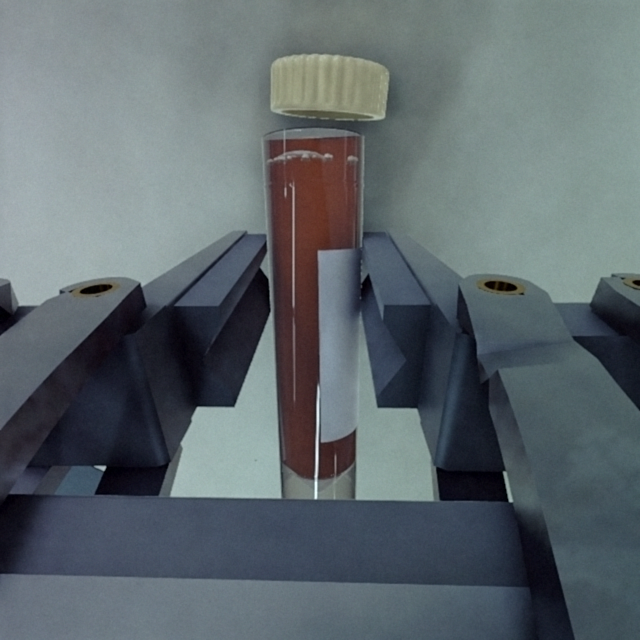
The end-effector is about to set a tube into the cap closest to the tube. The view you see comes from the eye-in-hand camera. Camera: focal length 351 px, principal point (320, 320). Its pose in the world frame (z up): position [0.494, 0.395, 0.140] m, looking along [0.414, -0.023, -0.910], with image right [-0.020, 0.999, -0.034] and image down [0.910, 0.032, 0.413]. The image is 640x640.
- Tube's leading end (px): (312, 139)
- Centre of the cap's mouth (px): (327, 114)
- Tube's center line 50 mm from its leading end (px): (315, 317)
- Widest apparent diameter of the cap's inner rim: 93 px
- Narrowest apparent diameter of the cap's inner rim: 9 px
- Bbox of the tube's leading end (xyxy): [261, 125, 363, 149]
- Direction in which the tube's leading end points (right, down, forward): [-0.01, -0.96, -0.27]
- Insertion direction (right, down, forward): [0.06, -0.90, -0.44]
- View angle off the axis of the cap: 86°
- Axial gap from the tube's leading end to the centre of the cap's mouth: 7.2 mm
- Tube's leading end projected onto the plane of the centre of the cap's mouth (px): (314, 107)
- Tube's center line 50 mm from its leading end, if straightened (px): (305, 308)
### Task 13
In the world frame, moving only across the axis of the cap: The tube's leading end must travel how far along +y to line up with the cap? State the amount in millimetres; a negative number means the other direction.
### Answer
+3.2
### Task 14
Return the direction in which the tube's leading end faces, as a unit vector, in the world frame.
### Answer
[-0.99, -0.04, -0.15]
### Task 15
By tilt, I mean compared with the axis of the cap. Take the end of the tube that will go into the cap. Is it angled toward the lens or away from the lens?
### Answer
Away from the lens
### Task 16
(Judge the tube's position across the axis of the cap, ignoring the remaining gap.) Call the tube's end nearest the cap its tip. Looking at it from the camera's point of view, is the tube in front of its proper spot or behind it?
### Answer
front
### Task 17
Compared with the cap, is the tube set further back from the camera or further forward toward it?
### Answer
Further forward
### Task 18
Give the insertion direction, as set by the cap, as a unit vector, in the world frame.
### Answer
[-1.00, 0.04, 0.02]
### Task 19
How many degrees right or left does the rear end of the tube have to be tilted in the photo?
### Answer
4° left.
